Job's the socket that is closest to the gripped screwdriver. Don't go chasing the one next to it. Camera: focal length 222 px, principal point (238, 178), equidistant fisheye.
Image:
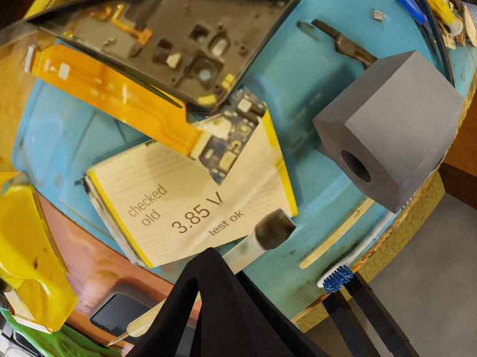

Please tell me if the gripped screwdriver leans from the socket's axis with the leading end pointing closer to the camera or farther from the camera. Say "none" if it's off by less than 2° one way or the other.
none
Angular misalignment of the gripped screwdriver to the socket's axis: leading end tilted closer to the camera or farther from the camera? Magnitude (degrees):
Farther, 0.6°
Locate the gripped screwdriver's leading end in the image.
(288, 217)
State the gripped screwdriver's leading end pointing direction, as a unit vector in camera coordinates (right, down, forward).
[0.73, -0.67, -0.12]
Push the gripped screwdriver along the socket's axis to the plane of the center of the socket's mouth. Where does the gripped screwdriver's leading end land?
(350, 159)
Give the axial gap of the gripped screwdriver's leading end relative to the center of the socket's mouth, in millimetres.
30.0 mm
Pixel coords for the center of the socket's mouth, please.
(355, 166)
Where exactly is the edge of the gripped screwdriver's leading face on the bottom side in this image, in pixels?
(297, 227)
